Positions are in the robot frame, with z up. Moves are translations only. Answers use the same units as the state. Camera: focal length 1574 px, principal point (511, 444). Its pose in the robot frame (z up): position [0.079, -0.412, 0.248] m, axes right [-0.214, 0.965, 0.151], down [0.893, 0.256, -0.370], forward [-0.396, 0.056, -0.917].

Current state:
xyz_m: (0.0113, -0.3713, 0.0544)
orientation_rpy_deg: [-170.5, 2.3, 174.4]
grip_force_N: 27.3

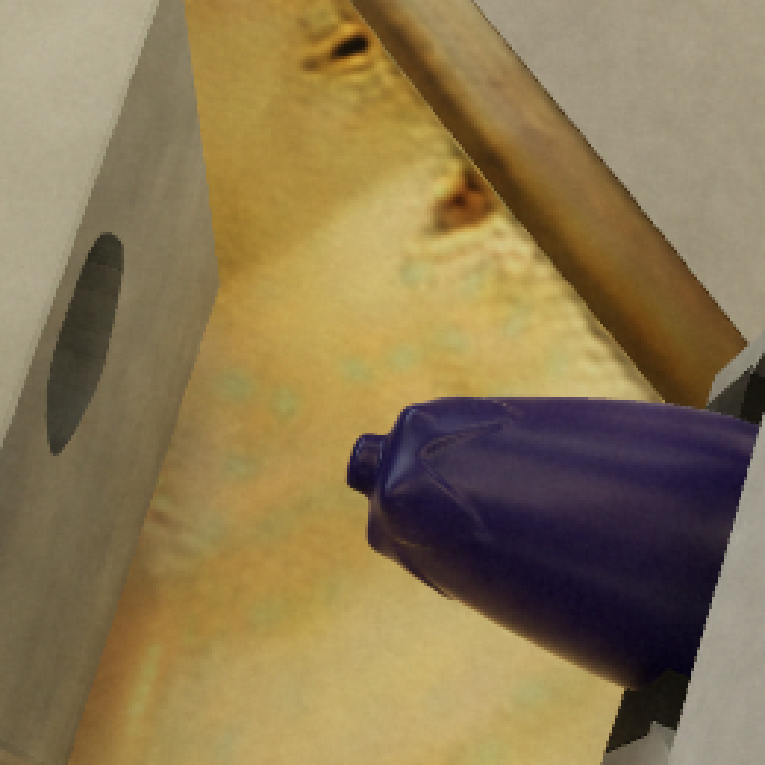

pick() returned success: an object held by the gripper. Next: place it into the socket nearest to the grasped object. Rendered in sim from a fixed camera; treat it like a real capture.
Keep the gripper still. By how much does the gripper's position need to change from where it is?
(0.0000, 0.0000, 0.0000)
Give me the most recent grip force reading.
27.3 N
